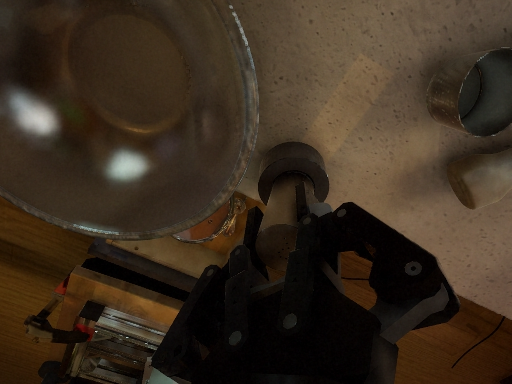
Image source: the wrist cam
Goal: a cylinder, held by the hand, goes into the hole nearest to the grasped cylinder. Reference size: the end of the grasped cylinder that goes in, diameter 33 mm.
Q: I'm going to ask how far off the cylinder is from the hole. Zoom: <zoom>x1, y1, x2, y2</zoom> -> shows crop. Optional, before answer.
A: <zoom>210, 130, 380, 300</zoom>
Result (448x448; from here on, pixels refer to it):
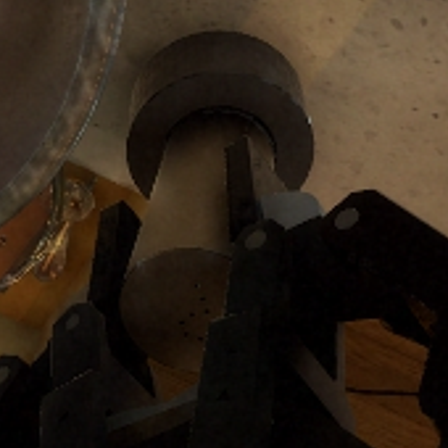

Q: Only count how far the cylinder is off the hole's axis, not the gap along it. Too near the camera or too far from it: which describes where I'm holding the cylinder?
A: Too near the camera.

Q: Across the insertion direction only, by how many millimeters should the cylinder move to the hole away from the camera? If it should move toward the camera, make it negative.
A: +1.6 mm

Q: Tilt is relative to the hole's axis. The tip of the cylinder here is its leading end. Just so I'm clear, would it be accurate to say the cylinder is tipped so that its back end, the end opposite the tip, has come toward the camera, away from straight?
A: Yes

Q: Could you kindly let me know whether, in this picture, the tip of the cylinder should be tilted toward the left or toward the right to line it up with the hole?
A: The tip should be tilted toward the left.

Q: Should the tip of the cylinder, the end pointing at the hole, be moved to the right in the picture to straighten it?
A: No

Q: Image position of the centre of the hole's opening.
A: (219, 155)

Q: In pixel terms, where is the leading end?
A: (219, 159)

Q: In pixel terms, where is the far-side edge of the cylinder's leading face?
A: (221, 208)

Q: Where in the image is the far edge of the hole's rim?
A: (222, 201)

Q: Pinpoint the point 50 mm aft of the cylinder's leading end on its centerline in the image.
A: (206, 243)

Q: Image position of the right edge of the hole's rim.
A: (277, 151)

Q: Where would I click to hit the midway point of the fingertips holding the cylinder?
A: (193, 196)

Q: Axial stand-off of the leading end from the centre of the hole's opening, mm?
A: 4.8 mm

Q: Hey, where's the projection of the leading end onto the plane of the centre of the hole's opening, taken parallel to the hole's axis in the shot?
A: (218, 150)

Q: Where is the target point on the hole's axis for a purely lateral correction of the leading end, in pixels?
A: (220, 163)

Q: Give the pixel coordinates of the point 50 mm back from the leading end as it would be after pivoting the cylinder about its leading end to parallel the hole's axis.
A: (226, 269)
